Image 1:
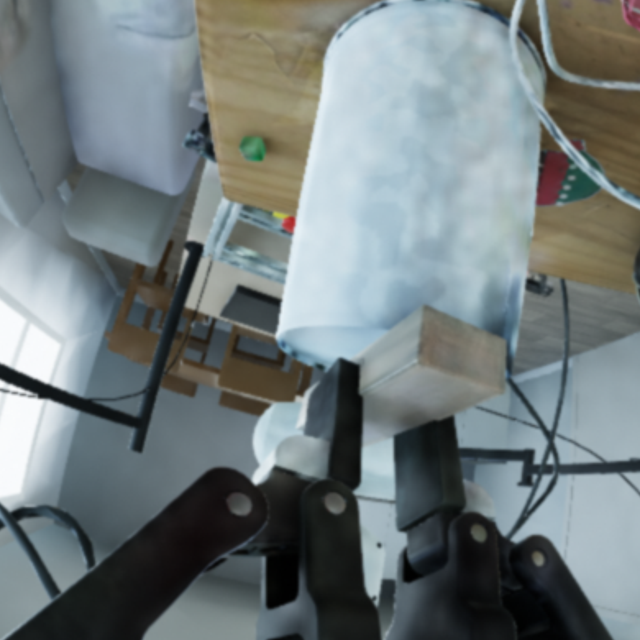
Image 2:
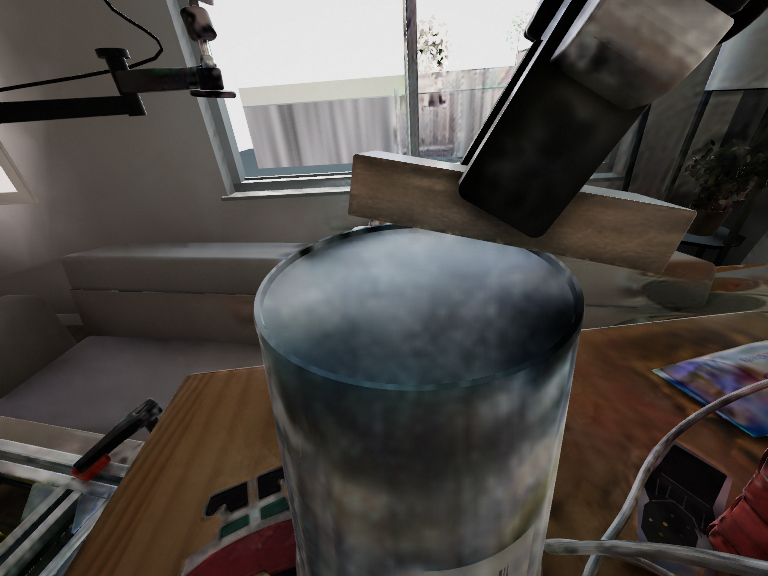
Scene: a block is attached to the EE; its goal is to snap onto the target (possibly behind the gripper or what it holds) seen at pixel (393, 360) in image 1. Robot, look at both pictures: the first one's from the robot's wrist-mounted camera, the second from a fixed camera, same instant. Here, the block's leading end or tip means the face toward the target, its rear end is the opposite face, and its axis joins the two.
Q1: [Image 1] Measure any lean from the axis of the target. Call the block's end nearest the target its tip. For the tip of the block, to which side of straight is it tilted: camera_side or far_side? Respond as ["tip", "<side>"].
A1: ["tip", "far_side"]

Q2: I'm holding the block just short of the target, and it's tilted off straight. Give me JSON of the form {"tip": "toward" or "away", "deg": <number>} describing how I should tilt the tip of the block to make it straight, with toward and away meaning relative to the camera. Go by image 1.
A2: {"tip": "toward", "deg": 12}

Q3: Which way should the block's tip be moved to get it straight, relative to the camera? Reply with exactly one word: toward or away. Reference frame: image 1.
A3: toward

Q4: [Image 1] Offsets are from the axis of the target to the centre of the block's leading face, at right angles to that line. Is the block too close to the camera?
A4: Yes.

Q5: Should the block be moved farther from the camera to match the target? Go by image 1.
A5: Yes

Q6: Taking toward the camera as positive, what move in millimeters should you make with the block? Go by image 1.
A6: -24 mm

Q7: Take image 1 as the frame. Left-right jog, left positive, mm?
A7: -1 mm

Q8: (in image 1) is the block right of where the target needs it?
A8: no
